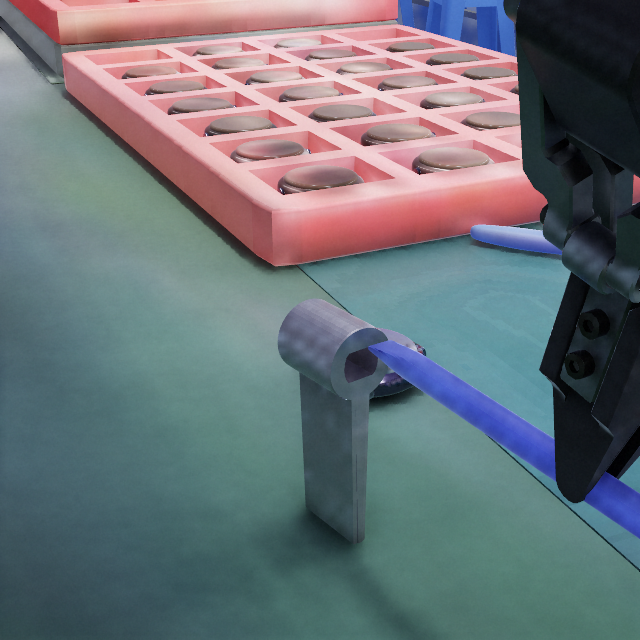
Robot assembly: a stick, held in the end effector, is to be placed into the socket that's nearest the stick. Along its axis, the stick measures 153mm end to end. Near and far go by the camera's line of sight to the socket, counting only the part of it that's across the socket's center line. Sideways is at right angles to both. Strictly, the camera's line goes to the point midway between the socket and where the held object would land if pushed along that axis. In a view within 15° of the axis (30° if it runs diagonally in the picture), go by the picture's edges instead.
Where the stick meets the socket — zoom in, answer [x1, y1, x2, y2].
[330, 280, 470, 420]
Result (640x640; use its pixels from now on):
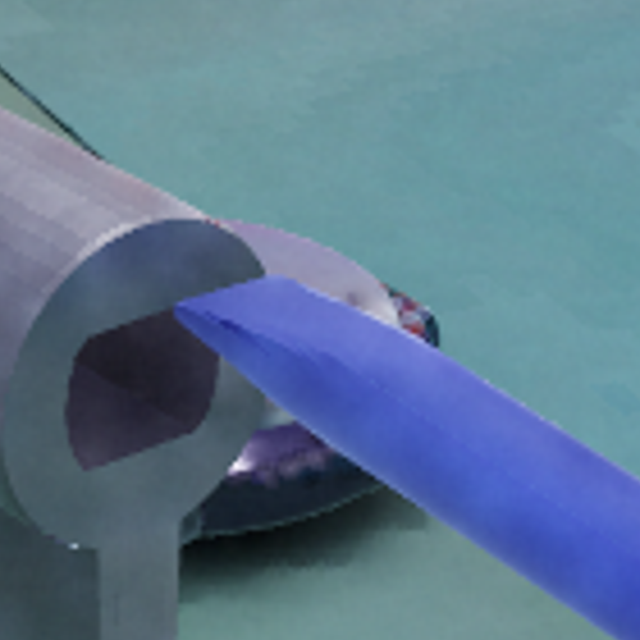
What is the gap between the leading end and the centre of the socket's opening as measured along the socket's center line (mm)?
2.4 mm
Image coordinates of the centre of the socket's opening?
(143, 384)
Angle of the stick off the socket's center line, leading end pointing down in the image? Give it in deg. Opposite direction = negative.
-3.7
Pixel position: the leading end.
(224, 292)
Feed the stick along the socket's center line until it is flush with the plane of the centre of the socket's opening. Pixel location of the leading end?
(200, 279)
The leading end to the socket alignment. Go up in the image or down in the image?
down
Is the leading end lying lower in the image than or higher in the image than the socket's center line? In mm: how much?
higher, 7.4 mm
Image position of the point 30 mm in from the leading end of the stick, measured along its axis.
(541, 501)
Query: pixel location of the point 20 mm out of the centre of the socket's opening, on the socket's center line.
(354, 505)
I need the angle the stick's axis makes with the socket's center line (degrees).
3.7 degrees
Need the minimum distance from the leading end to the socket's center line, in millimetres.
7.4 mm
